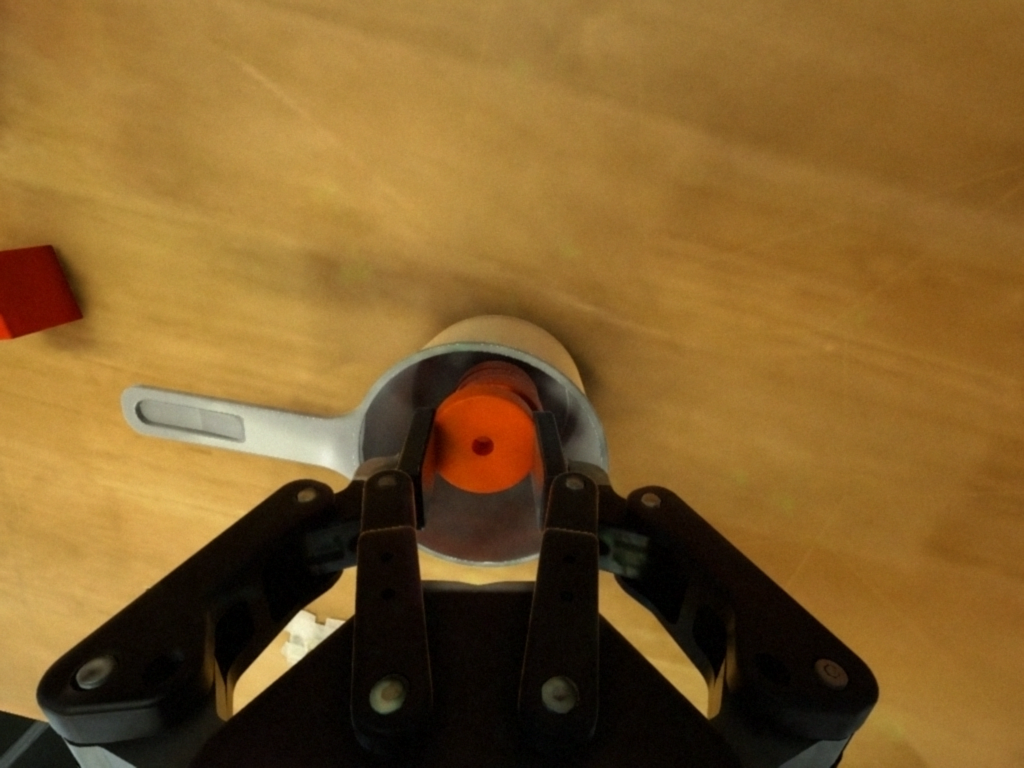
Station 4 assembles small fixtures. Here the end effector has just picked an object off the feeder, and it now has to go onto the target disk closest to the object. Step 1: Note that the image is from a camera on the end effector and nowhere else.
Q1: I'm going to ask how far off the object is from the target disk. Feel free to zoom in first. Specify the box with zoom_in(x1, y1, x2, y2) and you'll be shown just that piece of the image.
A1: zoom_in(390, 320, 580, 510)
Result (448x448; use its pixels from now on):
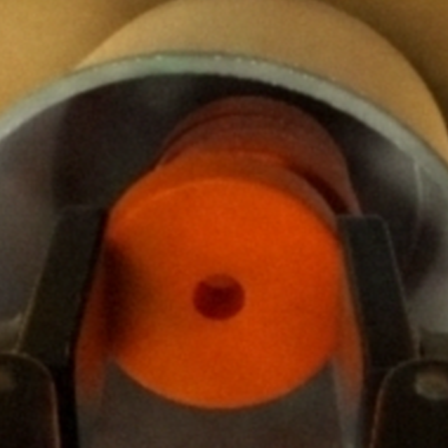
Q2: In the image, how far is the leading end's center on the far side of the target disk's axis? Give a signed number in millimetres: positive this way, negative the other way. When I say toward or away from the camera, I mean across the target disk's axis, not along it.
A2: -5.5
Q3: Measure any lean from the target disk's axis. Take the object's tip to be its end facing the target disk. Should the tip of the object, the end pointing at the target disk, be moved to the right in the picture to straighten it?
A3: Yes
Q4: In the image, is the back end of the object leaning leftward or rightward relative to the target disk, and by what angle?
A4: Rightward, 6°
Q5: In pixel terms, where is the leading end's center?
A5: (222, 266)
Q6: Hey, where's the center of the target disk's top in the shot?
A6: (248, 256)
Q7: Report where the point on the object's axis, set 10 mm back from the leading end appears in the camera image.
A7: (221, 299)
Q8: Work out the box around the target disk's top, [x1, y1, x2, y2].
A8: [135, 151, 361, 354]
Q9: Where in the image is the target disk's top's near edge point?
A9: (275, 155)
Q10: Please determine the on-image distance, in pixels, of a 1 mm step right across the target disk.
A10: 6.2
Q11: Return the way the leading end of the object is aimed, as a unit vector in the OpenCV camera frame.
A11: [-0.03, -0.37, 0.93]
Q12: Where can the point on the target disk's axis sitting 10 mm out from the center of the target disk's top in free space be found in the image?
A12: (240, 287)
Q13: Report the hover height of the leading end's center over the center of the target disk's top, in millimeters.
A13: 15.0 mm
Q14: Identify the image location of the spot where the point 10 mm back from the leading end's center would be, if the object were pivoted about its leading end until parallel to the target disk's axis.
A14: (213, 299)
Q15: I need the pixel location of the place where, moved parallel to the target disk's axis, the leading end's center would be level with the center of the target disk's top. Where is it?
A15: (235, 222)
